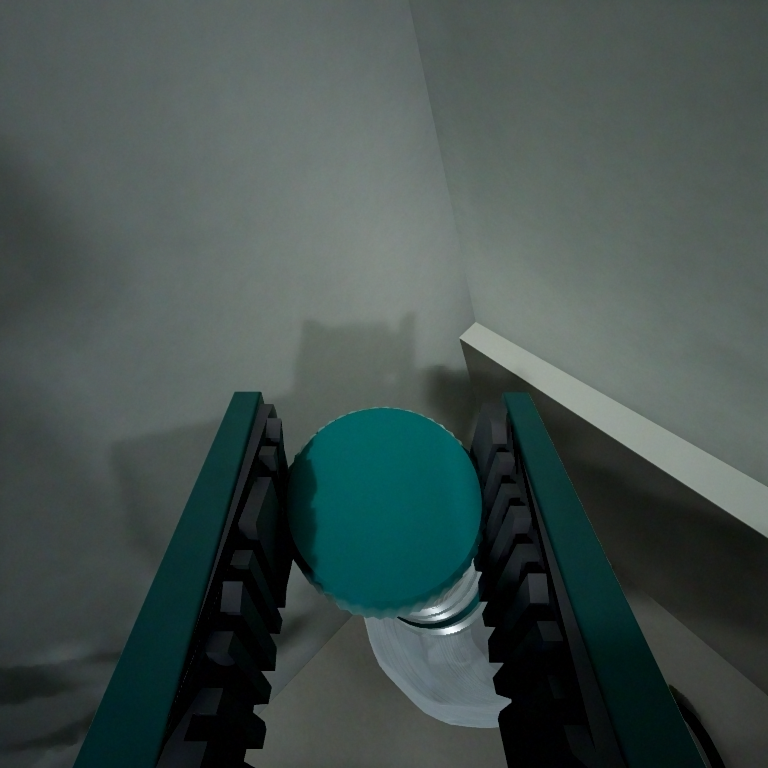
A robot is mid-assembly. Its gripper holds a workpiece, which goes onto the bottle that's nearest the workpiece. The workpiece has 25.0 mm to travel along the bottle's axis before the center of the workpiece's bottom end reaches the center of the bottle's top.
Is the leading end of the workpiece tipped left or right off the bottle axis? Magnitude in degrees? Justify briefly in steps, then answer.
Leading end at (382, 515)
10 mm back along its center line: (384, 496)
If it were straight, that would be at (362, 496)
The difference has a component of 20.2 px right
At about 6.13 px/mm, that's 20.2 / 6.13 = 3.3 mm
Its rear end leans asin(3.3 / 10) = 19° that way, so its leading end points left
=> left, 19 degrees

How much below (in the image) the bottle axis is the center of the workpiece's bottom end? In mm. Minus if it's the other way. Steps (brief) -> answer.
Leading end at (382, 515), bottle at (416, 546)
Gap along the axis ≈ 25.0 mm
Pushed straight on, it lands at (417, 546)
Its miss has a component of 0.3 px down in the image
Scale that way ≈ 4.73 px/mm
Offset = 0.3 / 4.73 = 0.1 mm
=> 0.1

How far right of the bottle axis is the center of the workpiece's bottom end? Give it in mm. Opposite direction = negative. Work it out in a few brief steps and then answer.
Leading end at (382, 515), bottle at (416, 546)
Gap along the axis ≈ 25.0 mm
Pushed straight on, it lands at (417, 546)
Its miss has a component of 1.7 px right
Scale that way ≈ 4.4 px/mm
Offset = 1.7 / 4.4 = 0.4 mm
=> 0.4
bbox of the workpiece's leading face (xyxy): [290, 432, 474, 619]
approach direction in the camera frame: [0.31, 0.53, 0.79]
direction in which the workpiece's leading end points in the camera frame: [-0.02, 0.55, 0.84]
